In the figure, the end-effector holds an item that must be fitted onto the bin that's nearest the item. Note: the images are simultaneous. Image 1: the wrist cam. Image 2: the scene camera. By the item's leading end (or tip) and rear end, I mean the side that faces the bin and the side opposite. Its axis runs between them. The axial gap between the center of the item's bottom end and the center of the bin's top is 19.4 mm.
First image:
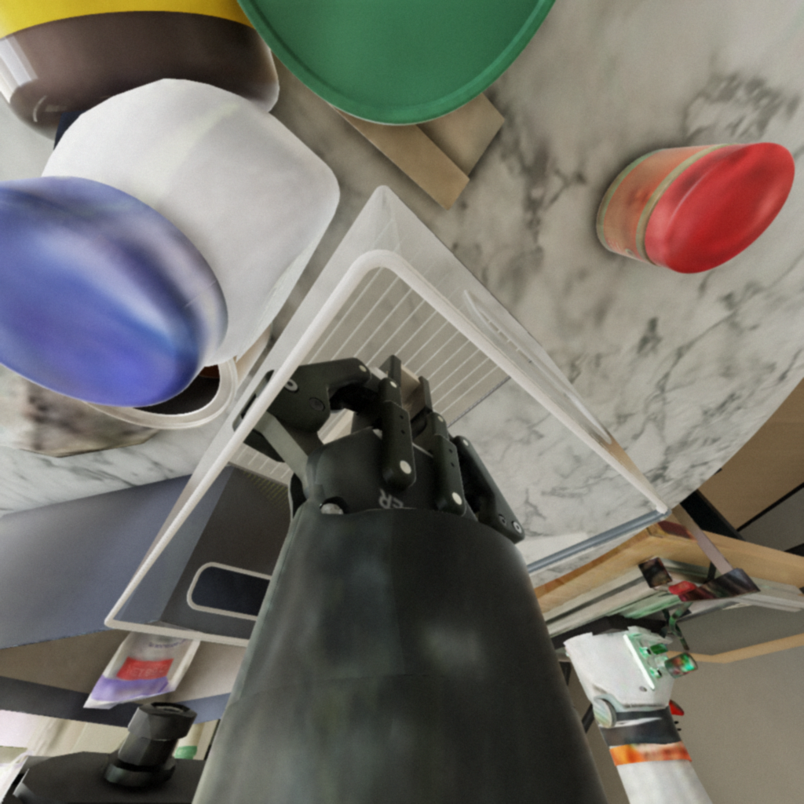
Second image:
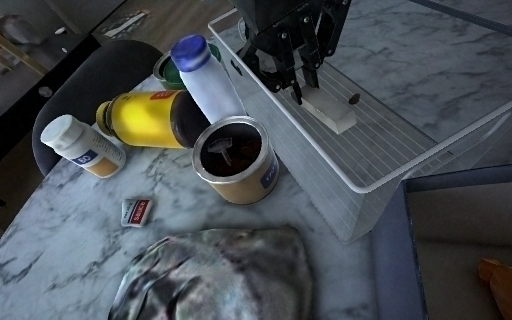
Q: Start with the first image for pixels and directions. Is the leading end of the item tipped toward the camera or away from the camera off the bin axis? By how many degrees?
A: Away, 15°

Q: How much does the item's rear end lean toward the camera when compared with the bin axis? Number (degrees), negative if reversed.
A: 15

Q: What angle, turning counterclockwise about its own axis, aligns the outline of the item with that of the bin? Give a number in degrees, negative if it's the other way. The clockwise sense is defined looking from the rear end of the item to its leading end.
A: 2

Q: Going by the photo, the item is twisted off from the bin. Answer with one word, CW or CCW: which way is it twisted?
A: CW

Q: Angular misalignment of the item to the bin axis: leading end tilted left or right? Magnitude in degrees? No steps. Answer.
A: Left, 4°

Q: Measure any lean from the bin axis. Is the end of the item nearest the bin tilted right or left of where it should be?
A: left

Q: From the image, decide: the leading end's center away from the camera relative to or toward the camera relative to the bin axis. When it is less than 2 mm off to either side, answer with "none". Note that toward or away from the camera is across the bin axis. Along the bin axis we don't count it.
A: Toward
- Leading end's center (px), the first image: (363, 417)
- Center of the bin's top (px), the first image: (356, 407)
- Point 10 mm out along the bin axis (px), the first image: (355, 415)
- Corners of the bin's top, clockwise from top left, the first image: (381, 178), (547, 347), (345, 509), (202, 454)
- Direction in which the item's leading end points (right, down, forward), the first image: [-0.15, -0.41, 0.90]
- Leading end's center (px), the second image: (323, 111)
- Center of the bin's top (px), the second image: (327, 126)
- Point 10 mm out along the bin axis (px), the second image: (327, 121)
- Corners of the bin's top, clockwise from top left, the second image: (239, 101), (318, 55), (472, 168), (344, 247)
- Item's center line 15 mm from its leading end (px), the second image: (320, 101)
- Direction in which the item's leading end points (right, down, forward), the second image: [0.43, 0.63, 0.64]
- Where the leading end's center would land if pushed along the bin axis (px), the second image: (324, 121)
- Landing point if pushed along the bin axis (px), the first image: (364, 400)

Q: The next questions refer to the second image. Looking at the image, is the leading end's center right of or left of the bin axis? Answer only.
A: Left

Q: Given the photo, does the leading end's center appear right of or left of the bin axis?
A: Left
